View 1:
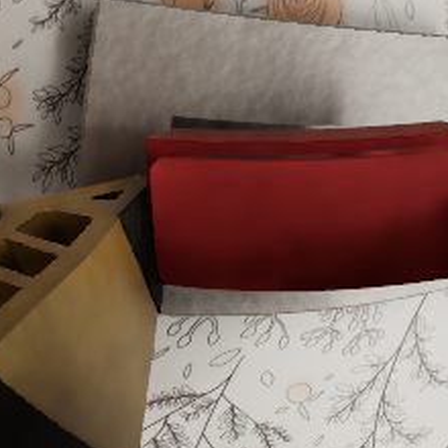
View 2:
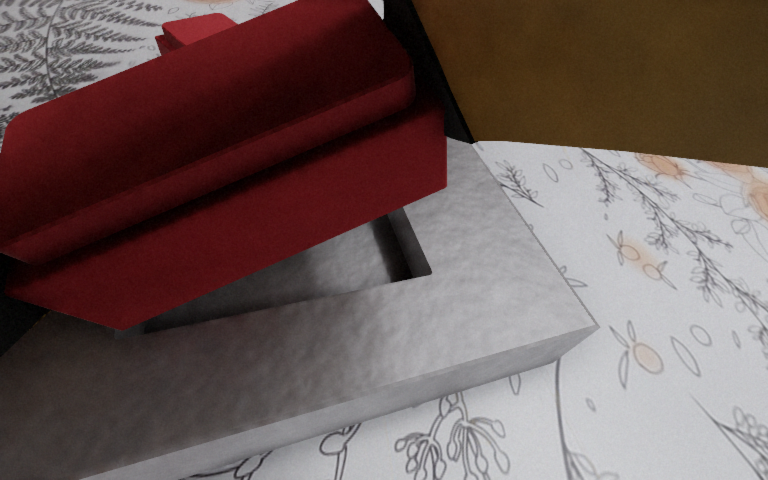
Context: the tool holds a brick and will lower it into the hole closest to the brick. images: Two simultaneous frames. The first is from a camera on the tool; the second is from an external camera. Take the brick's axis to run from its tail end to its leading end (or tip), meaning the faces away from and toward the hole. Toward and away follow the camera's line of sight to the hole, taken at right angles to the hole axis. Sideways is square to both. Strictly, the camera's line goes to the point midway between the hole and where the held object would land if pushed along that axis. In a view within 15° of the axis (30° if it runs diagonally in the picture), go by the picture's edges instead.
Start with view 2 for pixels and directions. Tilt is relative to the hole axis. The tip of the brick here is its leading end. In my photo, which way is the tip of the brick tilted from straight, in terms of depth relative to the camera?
Away from the camera
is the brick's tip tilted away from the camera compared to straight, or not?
yes
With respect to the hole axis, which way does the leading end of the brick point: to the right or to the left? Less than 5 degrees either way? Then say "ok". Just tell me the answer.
Right
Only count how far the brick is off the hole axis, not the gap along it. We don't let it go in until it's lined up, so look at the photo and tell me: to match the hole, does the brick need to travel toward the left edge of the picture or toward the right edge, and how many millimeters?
Toward the right edge, 0.9 mm
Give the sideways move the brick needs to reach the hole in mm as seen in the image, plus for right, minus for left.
+0.9 mm
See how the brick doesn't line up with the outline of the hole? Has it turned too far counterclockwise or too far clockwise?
counterclockwise
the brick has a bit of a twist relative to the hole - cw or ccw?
ccw
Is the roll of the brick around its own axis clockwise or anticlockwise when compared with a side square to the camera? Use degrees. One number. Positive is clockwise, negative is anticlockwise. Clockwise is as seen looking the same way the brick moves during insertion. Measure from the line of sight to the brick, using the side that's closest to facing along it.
15
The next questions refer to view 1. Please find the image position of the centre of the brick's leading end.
[310, 195]
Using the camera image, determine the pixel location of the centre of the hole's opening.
[293, 185]
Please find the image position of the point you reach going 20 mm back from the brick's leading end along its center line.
[311, 221]
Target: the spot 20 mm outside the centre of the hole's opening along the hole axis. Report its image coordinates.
[319, 198]
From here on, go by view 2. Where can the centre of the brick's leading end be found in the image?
[268, 193]
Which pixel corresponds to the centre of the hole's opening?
[281, 242]
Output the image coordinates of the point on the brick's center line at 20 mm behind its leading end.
[210, 118]
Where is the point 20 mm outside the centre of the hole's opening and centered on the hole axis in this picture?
[270, 179]
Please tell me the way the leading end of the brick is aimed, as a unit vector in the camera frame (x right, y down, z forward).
[0.16, 0.46, 0.87]
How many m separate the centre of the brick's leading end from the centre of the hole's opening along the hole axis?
0.0161 m
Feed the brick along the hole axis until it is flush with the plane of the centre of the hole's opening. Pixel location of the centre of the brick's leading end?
[277, 243]
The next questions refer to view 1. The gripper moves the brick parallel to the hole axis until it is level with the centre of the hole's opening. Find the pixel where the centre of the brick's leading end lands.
[290, 184]
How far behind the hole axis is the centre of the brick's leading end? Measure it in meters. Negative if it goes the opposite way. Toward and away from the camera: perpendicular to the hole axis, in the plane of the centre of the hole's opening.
-0.0009
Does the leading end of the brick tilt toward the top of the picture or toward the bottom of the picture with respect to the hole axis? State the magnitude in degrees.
Up, 13 degrees
